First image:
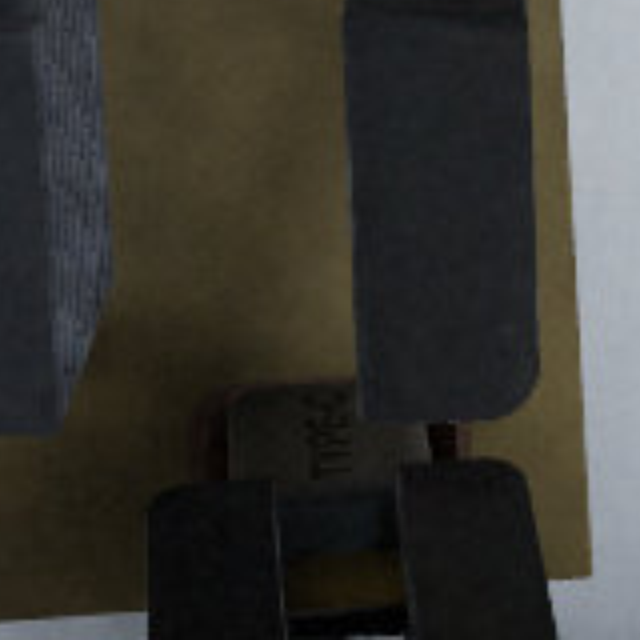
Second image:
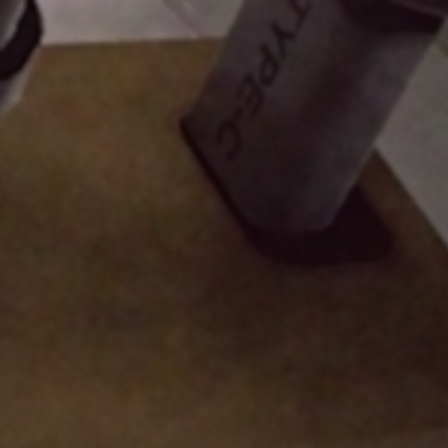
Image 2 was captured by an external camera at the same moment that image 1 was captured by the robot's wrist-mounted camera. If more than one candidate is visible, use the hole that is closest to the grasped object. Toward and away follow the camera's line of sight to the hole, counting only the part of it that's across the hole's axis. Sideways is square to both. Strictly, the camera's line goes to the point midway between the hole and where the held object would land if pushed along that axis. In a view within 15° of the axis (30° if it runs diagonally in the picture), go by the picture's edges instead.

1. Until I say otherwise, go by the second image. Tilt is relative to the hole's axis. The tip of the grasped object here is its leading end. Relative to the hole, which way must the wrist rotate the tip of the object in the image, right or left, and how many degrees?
Right, 3 degrees

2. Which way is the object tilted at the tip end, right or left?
Left

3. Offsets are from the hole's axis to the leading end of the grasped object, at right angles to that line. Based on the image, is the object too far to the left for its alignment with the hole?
Yes

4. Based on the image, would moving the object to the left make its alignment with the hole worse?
Yes

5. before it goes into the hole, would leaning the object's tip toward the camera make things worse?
yes

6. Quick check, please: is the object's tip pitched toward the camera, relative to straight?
Yes

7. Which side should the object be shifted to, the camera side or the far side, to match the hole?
The far side, 2 mm.

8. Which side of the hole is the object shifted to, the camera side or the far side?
The camera side, 2 mm.

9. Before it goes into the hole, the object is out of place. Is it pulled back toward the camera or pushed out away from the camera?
Pulled back
